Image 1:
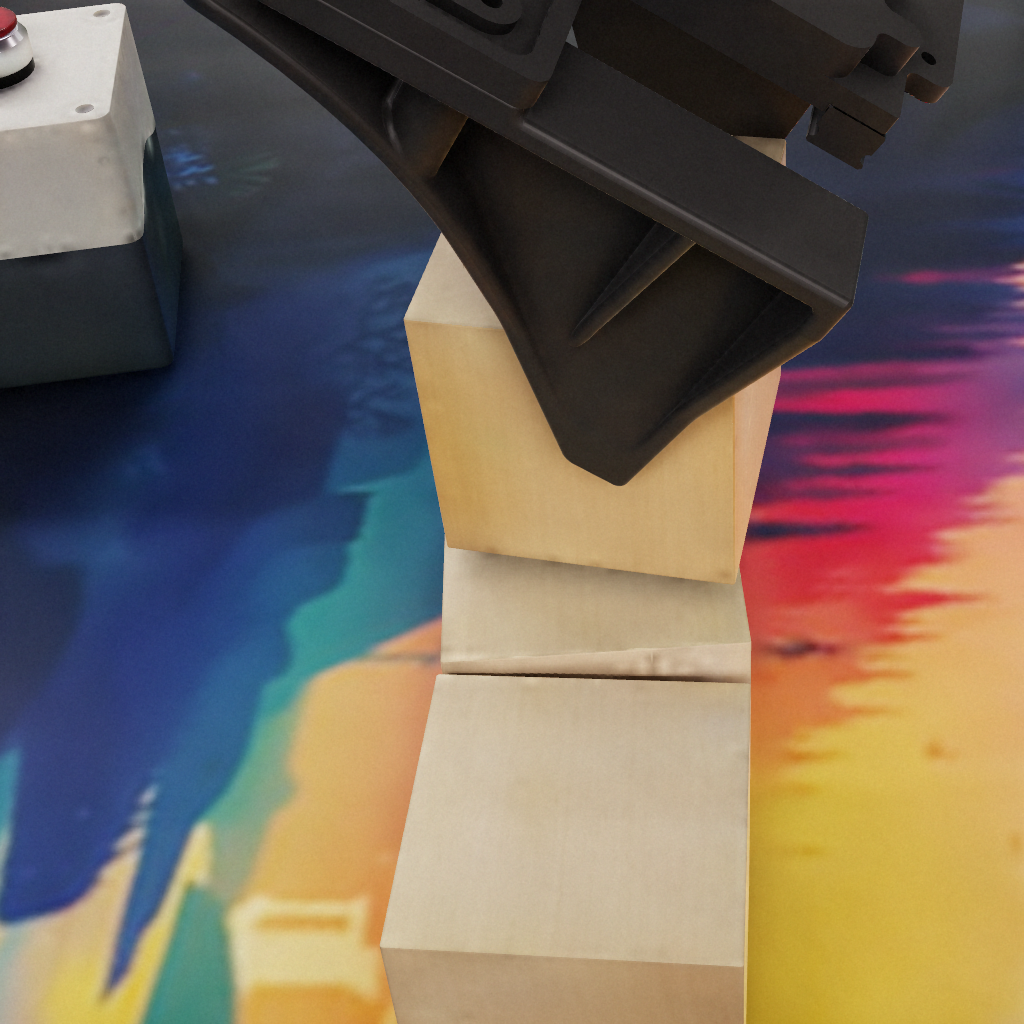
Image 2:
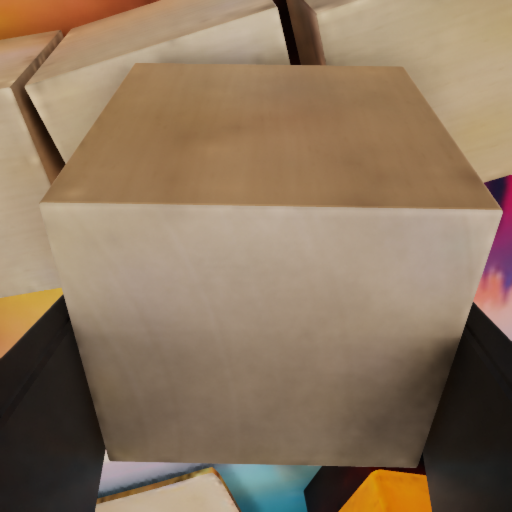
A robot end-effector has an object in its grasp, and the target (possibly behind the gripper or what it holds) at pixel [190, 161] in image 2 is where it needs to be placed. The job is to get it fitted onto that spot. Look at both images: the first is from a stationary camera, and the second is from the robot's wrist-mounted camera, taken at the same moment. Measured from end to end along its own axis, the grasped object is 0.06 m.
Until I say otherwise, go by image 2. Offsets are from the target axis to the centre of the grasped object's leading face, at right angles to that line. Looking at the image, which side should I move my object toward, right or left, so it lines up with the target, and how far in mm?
Left, 18.1 mm

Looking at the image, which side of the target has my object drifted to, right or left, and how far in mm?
Right, 18.1 mm

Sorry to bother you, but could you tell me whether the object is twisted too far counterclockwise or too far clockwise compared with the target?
Clockwise

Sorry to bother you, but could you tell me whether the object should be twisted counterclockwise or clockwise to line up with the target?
Counterclockwise

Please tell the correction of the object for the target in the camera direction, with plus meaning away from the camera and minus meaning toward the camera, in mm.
-4.3 mm

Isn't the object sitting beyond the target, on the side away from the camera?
Yes

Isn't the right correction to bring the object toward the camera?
Yes

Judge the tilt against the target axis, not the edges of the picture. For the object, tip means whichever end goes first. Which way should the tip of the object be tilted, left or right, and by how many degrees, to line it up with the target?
Left, 6.8 degrees

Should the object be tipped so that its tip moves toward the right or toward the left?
Its tip should move toward the left.
